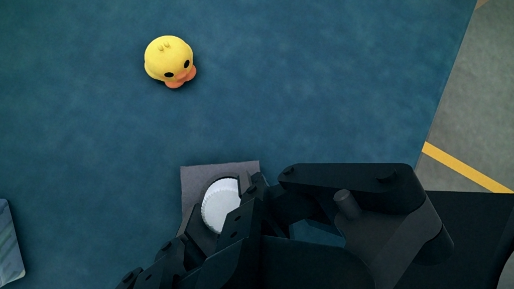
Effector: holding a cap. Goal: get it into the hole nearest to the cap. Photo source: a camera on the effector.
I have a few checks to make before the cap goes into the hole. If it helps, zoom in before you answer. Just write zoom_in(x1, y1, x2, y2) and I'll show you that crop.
zoom_in(180, 160, 280, 260)
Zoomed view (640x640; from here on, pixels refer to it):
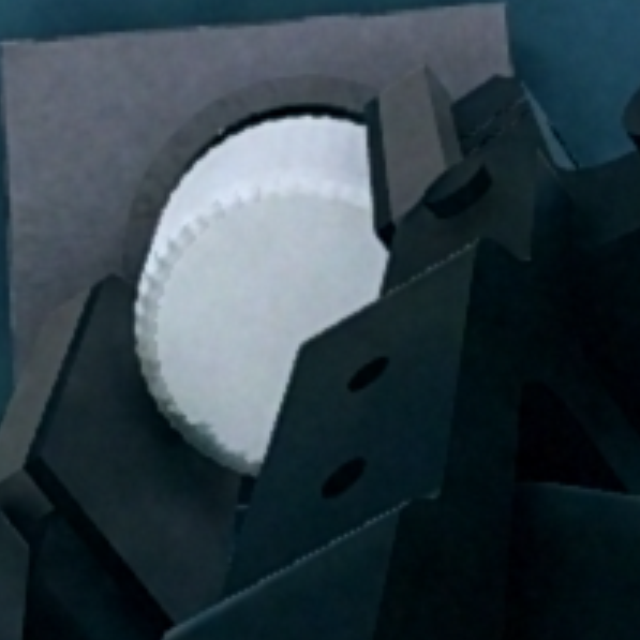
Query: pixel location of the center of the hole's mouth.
x=306, y=256
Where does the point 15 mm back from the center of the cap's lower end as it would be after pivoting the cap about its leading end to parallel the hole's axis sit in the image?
x=310, y=275
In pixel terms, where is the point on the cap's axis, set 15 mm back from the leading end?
x=302, y=324
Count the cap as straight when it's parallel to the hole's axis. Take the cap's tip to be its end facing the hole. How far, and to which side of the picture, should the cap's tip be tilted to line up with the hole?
2.4° to the left
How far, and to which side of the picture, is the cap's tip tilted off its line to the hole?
2.4° to the right
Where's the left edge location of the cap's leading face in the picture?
x=153, y=262
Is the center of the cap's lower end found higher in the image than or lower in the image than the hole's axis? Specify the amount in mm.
lower, 0.4 mm
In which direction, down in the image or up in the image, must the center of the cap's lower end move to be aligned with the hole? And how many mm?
up, 0.4 mm
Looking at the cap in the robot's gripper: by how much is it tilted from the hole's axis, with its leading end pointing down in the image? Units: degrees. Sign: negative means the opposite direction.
-16.8
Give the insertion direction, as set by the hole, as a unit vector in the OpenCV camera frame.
[-0.11, 0.14, 0.98]
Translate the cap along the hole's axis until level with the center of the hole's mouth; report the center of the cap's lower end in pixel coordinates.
x=308, y=260
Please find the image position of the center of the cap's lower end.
x=308, y=264
